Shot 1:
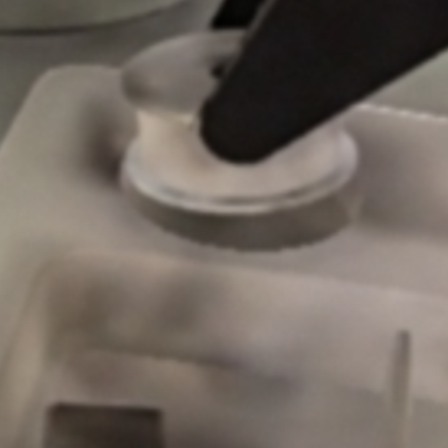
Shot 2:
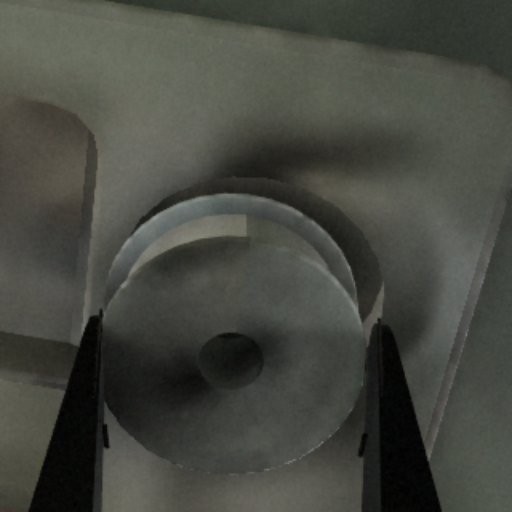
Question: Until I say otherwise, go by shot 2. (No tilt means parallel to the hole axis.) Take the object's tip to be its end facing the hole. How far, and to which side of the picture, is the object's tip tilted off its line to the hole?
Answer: 4.9° to the left
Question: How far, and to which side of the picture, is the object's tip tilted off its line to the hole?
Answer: 4.9° to the left
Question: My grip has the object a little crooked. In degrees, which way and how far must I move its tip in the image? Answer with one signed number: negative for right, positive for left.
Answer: -4.9°
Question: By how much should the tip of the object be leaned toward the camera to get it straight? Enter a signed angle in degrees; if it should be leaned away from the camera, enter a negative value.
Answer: 7.8°
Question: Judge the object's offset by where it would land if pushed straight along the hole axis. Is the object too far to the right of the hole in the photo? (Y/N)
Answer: N
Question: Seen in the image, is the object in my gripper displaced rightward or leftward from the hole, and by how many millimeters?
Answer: Leftward, 1.6 mm
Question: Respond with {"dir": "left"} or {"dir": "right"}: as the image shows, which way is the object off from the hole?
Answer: {"dir": "left"}
